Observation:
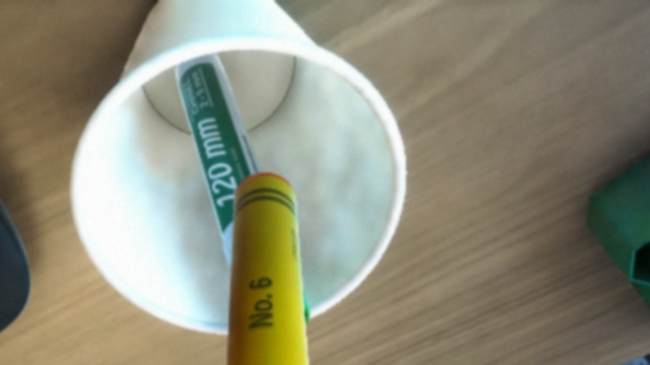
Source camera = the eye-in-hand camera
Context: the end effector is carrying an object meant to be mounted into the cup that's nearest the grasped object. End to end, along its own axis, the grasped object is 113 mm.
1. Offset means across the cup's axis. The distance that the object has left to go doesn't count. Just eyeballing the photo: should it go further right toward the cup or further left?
It should go further left.
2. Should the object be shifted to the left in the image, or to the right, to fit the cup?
It should be shifted to the left.
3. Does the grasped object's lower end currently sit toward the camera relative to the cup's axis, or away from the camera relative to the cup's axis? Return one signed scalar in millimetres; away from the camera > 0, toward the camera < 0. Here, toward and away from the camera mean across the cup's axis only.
-2.5
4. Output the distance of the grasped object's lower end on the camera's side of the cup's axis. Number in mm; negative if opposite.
+2.5
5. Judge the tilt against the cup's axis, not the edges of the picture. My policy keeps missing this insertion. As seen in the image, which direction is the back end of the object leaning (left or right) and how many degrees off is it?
Left, 5 degrees
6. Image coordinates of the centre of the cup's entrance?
(242,205)
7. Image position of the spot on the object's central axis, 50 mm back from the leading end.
(266,318)
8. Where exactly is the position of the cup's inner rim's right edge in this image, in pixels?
(396,175)
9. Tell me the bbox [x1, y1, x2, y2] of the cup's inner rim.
[85, 51, 395, 326]
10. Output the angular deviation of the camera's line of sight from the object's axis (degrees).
30 degrees
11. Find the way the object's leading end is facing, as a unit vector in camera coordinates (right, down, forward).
[0.02, -0.63, 0.77]
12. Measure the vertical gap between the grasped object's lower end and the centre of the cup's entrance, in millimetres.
2.8 mm
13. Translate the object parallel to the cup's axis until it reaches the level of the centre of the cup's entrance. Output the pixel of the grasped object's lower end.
(263,193)
